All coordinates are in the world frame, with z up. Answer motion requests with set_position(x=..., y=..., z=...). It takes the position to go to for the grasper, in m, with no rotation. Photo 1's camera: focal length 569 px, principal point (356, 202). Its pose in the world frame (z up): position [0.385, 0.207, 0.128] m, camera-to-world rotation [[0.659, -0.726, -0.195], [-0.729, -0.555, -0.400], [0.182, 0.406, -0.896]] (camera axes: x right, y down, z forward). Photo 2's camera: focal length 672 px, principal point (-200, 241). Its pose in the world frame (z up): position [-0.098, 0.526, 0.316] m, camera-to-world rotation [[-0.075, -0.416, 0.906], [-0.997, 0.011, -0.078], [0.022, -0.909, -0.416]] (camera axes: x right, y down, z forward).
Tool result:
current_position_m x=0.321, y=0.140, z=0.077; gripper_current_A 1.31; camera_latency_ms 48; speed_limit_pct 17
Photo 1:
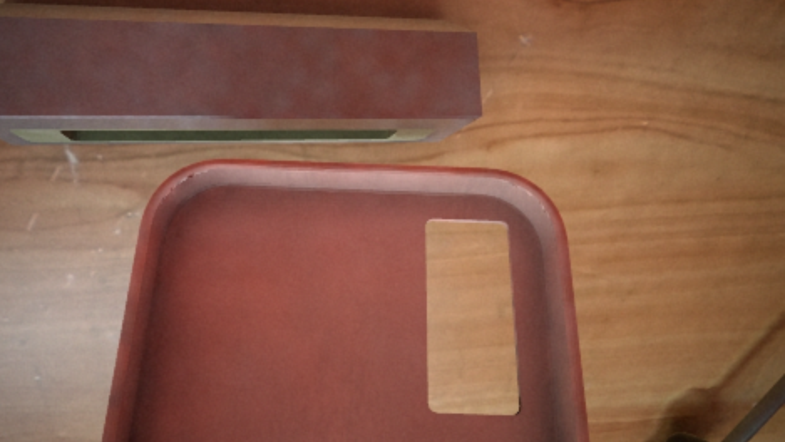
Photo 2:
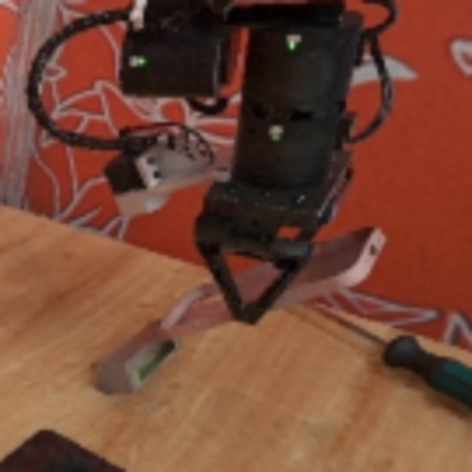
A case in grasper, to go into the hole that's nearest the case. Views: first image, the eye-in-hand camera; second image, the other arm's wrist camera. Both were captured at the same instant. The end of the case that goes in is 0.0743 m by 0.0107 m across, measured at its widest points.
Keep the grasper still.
set_position(x=0.321, y=0.140, z=0.077)
